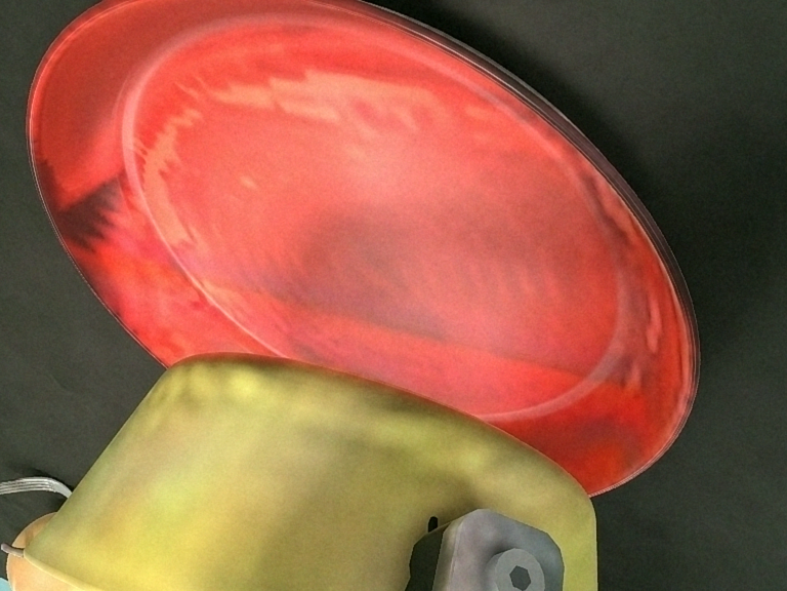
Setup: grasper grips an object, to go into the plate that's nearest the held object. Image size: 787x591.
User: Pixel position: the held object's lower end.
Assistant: [383, 428]
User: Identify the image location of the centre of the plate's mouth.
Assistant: [333, 313]
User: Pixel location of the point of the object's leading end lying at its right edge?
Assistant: [562, 492]
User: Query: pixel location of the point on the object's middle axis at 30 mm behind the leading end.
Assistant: [339, 560]
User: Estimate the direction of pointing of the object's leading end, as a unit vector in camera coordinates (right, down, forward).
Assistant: [0.31, -0.88, 0.35]
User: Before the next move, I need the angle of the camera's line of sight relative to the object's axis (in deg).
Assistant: 78°
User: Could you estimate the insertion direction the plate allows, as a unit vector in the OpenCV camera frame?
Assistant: [0.37, -0.71, 0.59]
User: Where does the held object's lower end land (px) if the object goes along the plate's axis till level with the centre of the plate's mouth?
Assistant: [436, 315]
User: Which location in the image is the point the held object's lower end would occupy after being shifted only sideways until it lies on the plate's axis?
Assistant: [274, 415]
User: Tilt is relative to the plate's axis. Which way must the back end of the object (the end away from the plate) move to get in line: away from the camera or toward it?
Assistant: Toward it
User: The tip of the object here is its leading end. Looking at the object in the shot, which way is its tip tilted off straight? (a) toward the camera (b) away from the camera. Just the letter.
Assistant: a
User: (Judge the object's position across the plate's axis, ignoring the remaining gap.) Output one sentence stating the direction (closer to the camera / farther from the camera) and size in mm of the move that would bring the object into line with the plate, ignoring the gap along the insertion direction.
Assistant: Move it 21.0 mm farther from the camera.
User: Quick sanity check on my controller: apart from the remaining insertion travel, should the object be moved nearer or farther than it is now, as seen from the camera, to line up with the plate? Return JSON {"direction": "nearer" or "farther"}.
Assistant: {"direction": "farther"}
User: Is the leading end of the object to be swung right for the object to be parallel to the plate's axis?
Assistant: yes
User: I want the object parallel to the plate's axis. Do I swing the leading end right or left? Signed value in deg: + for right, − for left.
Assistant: 8
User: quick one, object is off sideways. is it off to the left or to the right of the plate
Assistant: to the right
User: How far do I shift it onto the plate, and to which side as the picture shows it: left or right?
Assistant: 24.3 mm to the left
